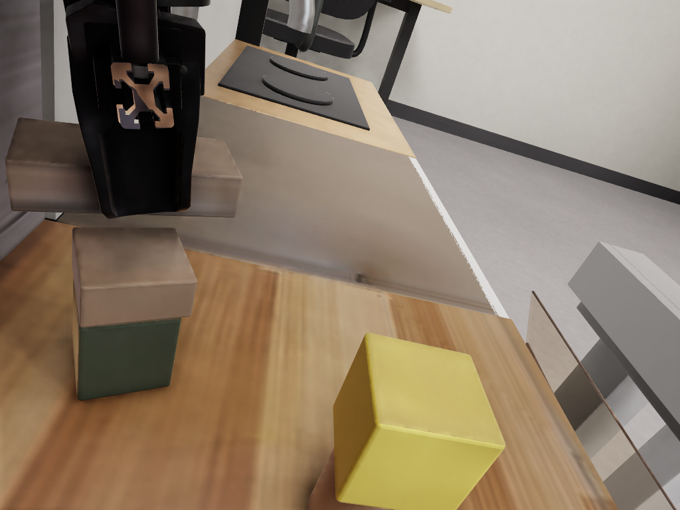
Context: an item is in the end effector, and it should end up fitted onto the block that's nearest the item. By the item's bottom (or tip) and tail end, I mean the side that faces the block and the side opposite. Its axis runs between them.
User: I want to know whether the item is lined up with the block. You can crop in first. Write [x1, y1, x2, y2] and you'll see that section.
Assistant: [10, 80, 330, 400]
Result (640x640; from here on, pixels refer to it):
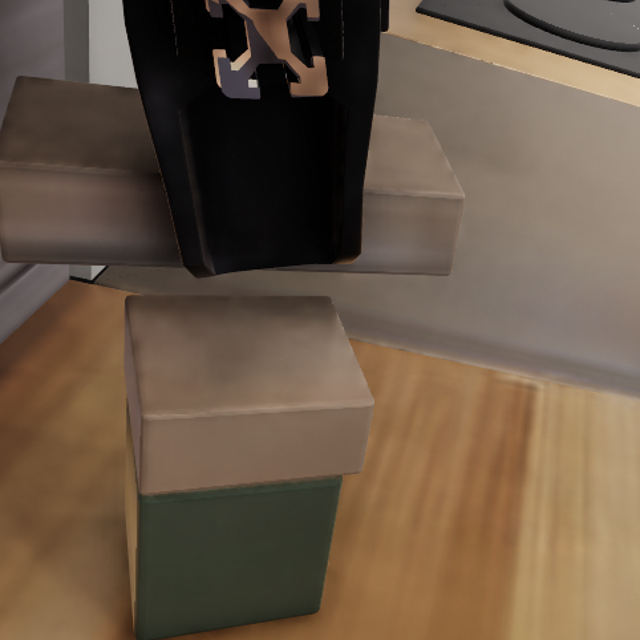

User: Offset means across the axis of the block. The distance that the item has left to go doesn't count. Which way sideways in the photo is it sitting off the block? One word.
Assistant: left

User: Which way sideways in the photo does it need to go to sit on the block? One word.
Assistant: right

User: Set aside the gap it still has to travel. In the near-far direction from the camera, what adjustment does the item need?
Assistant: Move it nearer the camera.

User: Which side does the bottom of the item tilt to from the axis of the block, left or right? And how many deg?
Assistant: Right, 2 degrees

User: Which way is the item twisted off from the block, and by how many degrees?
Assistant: Clockwise, 5°

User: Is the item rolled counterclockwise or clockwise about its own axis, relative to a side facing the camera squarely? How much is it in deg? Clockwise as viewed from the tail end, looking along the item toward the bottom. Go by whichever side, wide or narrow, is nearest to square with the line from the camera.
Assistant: Counterclockwise, 4 degrees

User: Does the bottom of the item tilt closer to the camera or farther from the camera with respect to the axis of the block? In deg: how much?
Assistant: Farther, 1 degree

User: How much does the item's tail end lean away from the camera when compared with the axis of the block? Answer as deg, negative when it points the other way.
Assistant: -1
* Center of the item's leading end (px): x=244, y=224
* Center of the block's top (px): x=249, y=346

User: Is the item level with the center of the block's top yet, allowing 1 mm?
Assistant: No
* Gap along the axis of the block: 0.0091 m
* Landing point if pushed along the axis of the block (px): x=240, y=274
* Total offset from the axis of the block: 0.0205 m
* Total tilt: 2 degrees
